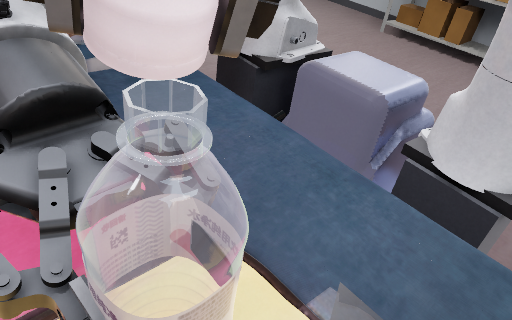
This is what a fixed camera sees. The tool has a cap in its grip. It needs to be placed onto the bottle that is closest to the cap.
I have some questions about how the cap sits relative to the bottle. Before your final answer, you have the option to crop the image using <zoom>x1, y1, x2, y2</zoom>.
<zoom>30, 0, 260, 230</zoom>
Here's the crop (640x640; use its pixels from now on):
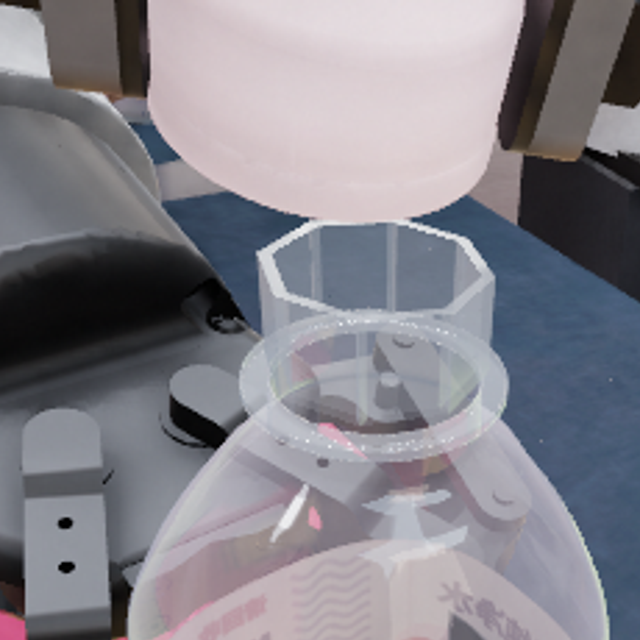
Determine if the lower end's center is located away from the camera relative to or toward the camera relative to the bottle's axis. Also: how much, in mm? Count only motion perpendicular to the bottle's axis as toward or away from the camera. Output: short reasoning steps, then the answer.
Lower end at (327, 112), bottle at (378, 264)
Gap along the axis ≈ 19.9 mm
Pushed straight on, it lands at (334, 294)
Its miss has a component of 31.3 px toward the camera
Scale that way ≈ 4.21 px/mm
Offset = 31.3 / 4.21 = 7.4 mm
Answer: Toward, 7.4 mm
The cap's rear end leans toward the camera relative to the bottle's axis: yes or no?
Yes
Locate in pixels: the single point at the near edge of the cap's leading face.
(320, 220)
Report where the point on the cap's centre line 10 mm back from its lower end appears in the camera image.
(338, 18)
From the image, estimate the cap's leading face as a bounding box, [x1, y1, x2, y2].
[146, 16, 490, 223]
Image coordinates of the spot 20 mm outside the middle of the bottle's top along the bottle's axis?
(376, 89)
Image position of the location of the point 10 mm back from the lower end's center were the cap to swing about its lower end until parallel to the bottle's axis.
(323, 4)
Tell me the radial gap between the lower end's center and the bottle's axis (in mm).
8.9 mm
